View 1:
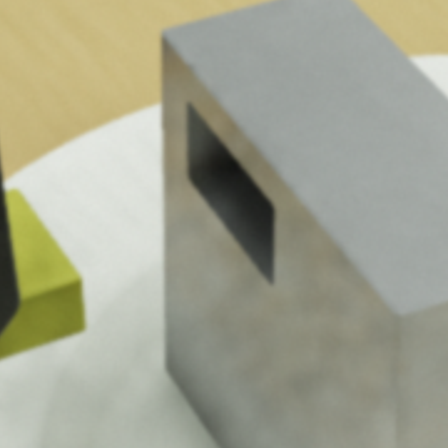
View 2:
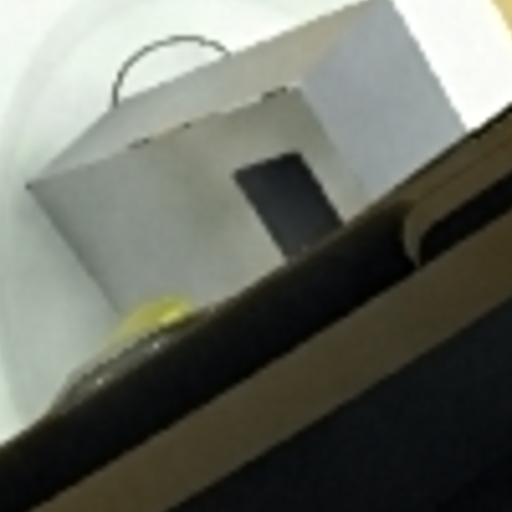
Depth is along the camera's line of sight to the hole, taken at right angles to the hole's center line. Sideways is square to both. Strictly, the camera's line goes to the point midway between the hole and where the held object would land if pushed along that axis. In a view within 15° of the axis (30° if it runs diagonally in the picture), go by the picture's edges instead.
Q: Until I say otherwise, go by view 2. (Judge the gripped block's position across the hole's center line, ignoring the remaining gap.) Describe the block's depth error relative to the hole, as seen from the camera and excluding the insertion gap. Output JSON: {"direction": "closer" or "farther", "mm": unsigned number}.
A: {"direction": "farther", "mm": 2.1}
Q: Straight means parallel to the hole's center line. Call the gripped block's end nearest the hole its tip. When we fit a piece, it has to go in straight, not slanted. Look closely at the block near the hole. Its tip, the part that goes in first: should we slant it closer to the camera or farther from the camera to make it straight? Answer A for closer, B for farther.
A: B
